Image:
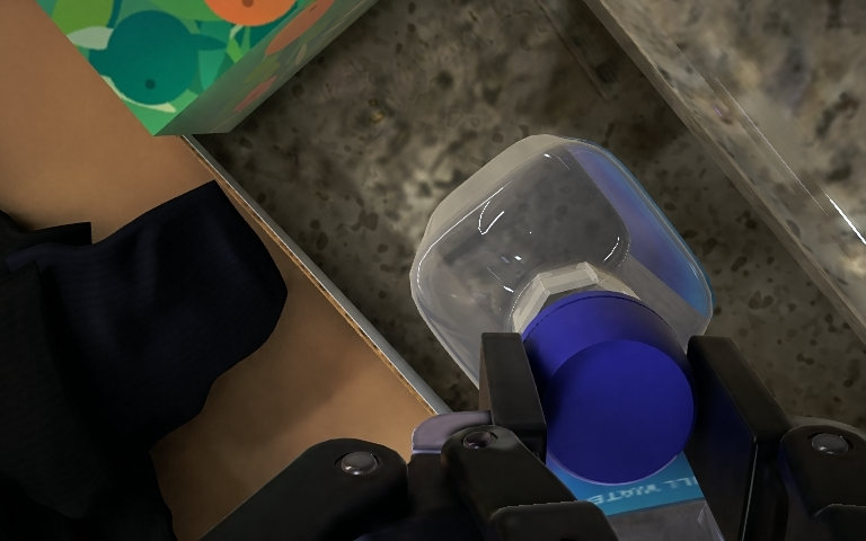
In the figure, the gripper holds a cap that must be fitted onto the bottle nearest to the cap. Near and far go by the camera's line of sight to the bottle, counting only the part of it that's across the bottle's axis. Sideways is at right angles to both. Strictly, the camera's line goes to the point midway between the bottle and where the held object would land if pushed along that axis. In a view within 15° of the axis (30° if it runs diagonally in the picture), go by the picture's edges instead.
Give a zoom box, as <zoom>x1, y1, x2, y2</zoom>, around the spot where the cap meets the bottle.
<zoom>420, 231, 730, 541</zoom>
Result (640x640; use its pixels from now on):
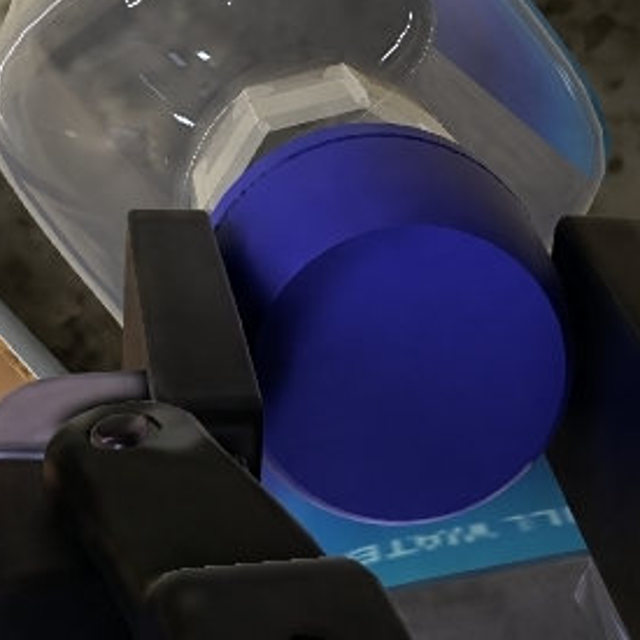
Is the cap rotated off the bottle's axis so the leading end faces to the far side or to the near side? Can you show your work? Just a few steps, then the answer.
If it were straight, the cap would be seen about 17° from end-on
It's seen about 21° from end-on
Its rear end leans 21 - 17 = 4° to the far side, so its leading end points to the near side
Answer: near side
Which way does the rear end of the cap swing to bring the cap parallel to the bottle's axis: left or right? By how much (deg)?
0 degrees
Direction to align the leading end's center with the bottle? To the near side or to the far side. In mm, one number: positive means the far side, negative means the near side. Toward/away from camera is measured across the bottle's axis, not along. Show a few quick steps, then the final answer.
Leading end at (363, 289), bottle at (344, 232)
Gap along the axis ≈ 3.5 mm
Pushed straight on, it lands at (358, 279)
Its miss has a component of 48.2 px to the far side
Scale that way ≈ 10.61 px/mm
Offset = 48.2 / 10.61 = 4.5 mm
Answer: -4.5
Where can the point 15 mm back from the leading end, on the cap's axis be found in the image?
(393, 347)
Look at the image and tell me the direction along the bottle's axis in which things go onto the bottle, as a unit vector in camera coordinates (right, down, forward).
[0.04, -0.16, 0.99]
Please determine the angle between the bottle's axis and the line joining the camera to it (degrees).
15 degrees
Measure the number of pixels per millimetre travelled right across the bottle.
11.0
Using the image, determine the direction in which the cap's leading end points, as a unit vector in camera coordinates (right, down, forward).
[0.00, -0.22, 0.98]
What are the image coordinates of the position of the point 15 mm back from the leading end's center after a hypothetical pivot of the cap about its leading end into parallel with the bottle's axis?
(386, 337)
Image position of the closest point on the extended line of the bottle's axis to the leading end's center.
(348, 241)
